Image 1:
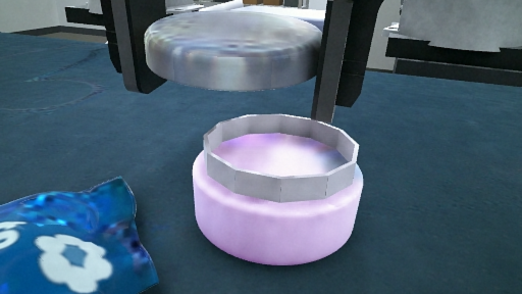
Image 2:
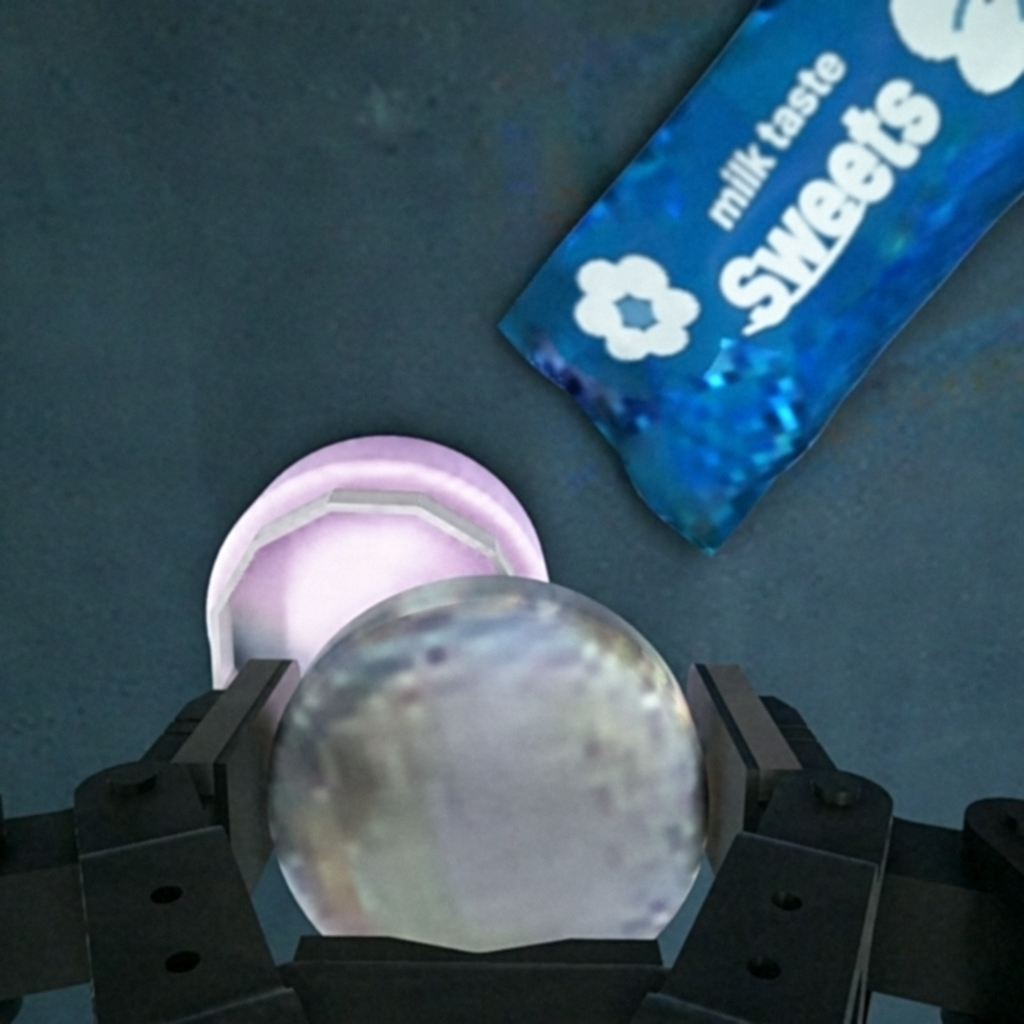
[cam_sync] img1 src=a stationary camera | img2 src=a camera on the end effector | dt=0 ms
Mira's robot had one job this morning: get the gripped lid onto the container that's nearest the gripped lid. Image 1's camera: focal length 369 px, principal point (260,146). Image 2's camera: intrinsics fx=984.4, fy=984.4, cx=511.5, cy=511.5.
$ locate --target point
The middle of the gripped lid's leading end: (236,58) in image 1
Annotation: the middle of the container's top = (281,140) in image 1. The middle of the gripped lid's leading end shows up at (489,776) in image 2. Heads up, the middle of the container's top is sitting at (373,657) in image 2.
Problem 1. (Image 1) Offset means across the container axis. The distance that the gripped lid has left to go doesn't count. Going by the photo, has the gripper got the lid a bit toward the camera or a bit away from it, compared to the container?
A bit away from the camera, 10.9 mm.

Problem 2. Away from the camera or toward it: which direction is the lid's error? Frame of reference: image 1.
Away from the camera.

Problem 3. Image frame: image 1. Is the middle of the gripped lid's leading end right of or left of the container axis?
left

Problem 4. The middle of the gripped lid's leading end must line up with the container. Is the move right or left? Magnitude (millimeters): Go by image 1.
16.9 mm right

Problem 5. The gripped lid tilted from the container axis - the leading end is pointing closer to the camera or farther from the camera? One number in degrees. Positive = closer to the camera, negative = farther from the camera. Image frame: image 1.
-6

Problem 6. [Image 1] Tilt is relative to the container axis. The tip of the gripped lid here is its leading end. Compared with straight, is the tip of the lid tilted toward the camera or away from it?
The tip is tilted 6° away from the camera.
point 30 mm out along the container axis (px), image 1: (287,52)
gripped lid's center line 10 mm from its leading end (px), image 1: (236,29)
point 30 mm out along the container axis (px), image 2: (348,758)
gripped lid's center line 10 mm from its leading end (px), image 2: (488,813)
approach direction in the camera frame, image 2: [-0.02, -0.31, 0.95]
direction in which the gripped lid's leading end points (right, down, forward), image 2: [0.00, -0.22, 0.98]
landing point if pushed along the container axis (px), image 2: (489,691)
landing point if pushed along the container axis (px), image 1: (234,126)
